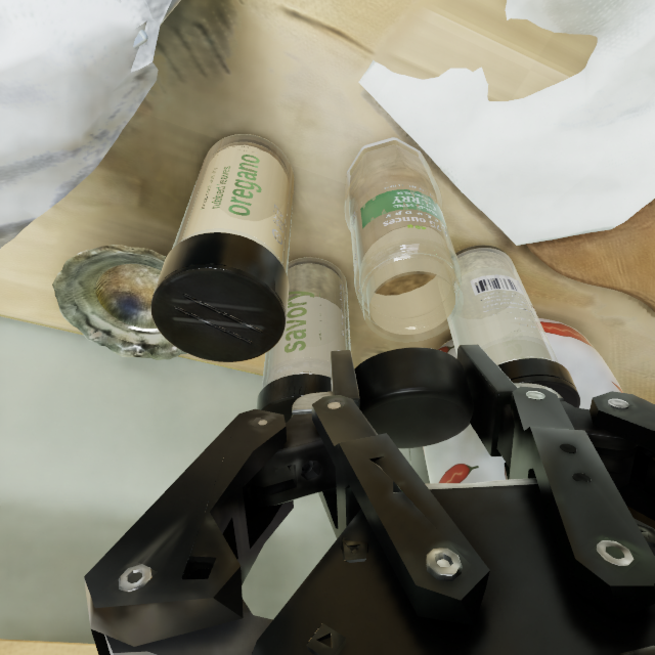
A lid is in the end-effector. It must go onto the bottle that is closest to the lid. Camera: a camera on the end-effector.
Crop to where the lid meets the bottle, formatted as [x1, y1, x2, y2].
[300, 210, 550, 460]
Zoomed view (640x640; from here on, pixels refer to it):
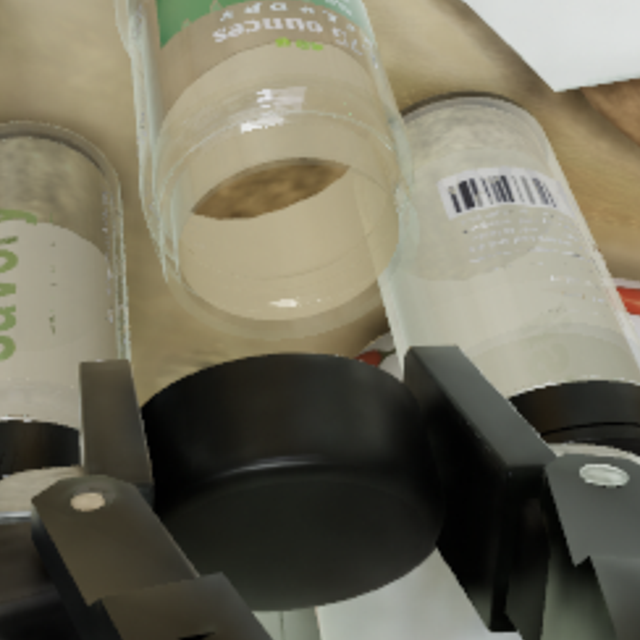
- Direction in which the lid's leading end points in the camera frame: [-0.03, -0.78, 0.62]
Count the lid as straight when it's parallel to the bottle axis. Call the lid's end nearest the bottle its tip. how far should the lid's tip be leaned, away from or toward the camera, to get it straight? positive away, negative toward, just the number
+6°
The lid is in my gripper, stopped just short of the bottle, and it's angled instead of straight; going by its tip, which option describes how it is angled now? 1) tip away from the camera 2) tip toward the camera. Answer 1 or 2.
2
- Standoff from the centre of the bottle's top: 2.6 cm
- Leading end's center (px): x=269, y=438
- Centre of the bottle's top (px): x=289, y=253
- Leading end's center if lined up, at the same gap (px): x=316, y=387
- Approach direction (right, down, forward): [-0.01, -0.71, 0.70]
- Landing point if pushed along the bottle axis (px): x=248, y=304
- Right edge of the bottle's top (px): x=420, y=229
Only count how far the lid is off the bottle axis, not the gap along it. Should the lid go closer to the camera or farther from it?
Closer
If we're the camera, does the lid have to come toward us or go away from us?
toward us
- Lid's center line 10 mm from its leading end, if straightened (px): x=279, y=498
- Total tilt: 6°
